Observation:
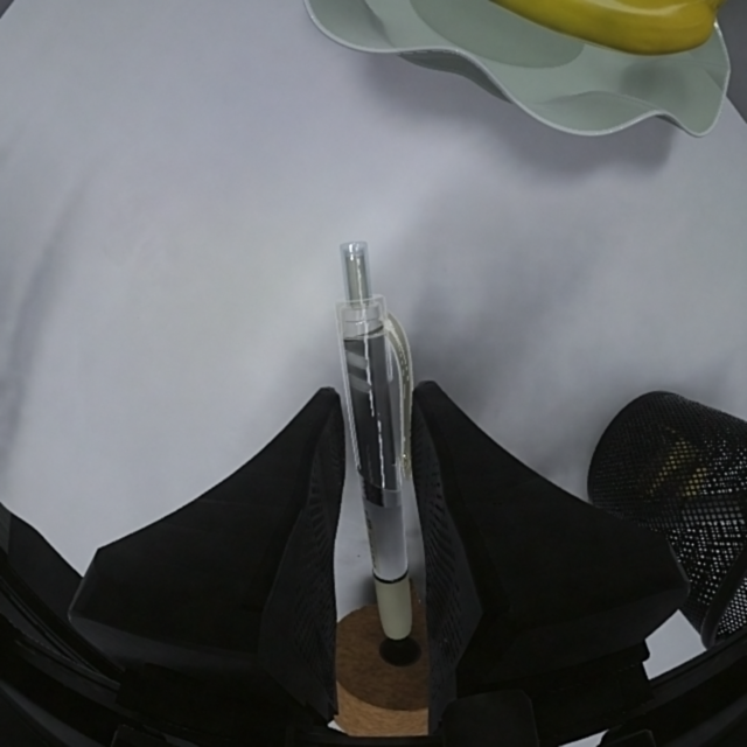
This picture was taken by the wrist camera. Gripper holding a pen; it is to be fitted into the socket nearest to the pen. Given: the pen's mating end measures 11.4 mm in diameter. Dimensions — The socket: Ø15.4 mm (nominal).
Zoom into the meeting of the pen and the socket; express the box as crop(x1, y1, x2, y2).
crop(310, 560, 450, 700)
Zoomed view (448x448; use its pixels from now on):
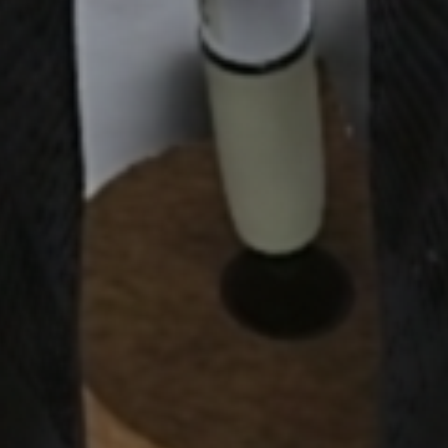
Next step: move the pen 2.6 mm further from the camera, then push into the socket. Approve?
Not yet. That move goes the wrong way. Tilt the pen's rear end 8° to the right and 11° further from the camera, pivoting on its leading end. Move the pen 2.6 mm nearer to the camera. Then slide it straight in.
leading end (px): (284, 268)
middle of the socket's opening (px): (287, 289)
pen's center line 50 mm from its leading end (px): (258, 54)
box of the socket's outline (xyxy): [229, 247, 346, 333]
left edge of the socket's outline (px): (229, 278)
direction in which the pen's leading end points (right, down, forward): [0.10, 0.94, 0.34]
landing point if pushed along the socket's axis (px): (283, 273)
